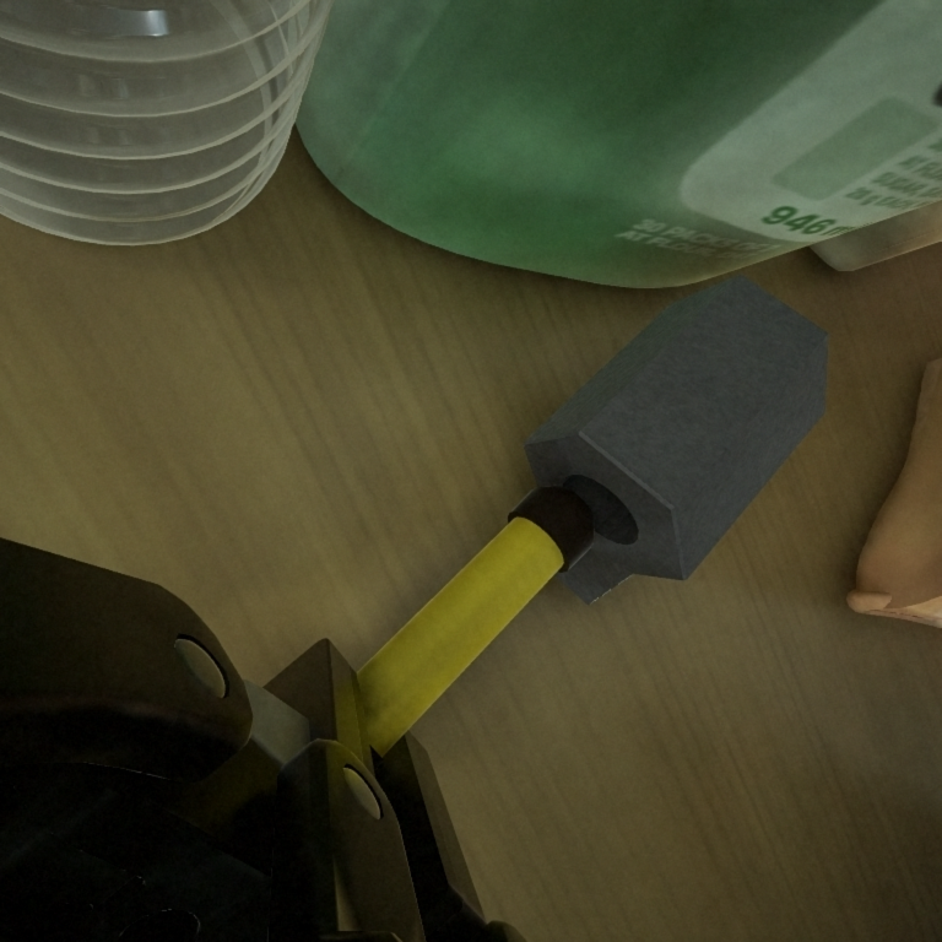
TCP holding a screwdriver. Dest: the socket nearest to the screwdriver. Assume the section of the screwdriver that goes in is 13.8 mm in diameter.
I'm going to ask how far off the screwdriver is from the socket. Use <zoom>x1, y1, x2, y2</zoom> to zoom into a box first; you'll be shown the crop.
<zoom>330, 400, 750, 820</zoom>
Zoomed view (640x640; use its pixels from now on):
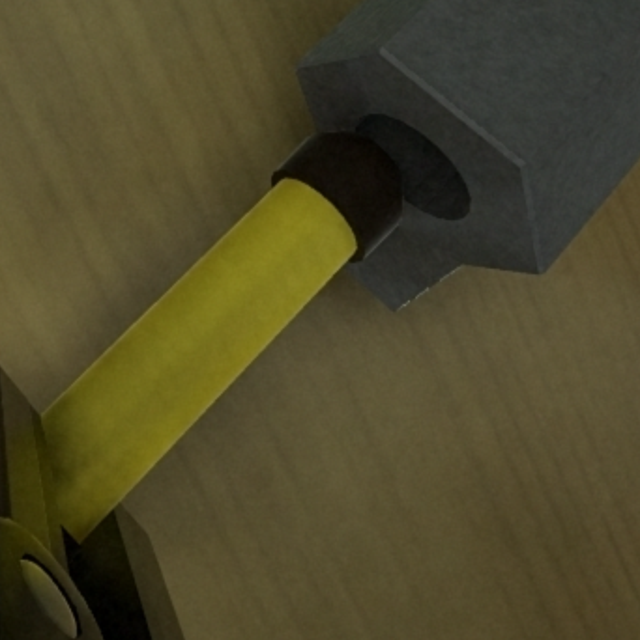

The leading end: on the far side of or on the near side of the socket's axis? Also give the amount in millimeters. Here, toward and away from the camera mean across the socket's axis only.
3.9 mm to the far side

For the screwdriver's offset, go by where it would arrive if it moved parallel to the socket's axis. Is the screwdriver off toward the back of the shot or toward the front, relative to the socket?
Toward the back

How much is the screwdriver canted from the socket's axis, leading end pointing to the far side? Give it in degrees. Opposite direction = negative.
1

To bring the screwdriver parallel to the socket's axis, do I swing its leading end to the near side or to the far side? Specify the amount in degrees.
1 deg to the near side
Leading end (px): (369, 163)
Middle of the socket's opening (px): (411, 167)
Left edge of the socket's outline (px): (359, 119)
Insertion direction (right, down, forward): [0.69, -0.64, 0.35]
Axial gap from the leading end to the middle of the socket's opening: 1.3 mm
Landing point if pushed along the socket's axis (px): (376, 156)
